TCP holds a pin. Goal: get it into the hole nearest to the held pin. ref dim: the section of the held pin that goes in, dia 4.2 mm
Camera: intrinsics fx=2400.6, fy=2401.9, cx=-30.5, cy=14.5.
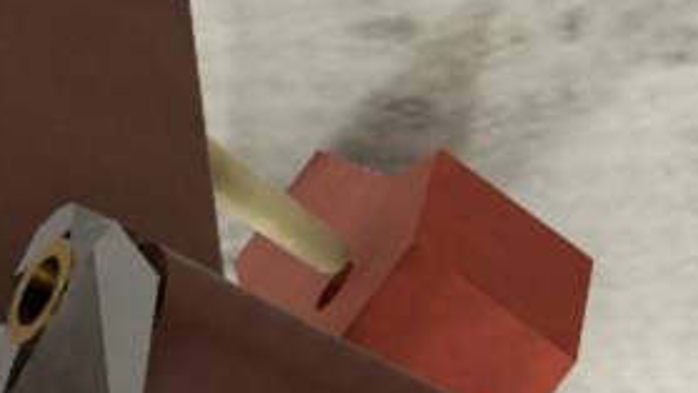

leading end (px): (340, 261)
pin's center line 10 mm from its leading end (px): (252, 198)
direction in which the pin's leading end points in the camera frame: [0.79, 0.56, 0.25]
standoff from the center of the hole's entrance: 0.8 mm
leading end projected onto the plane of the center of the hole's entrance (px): (348, 267)
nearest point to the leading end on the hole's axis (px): (327, 280)
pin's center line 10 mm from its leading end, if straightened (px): (247, 192)

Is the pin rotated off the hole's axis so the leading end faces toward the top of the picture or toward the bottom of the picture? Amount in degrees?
up, 1°

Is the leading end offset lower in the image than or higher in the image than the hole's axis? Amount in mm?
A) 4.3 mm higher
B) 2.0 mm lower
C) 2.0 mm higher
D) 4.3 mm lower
C

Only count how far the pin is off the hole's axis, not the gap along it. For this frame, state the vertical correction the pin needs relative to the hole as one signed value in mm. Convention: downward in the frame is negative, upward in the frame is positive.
-2.0 mm

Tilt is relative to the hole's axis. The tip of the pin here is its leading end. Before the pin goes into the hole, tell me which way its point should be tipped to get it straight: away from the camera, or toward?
Toward

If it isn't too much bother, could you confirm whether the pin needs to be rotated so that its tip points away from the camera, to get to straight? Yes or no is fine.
No
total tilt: 13°
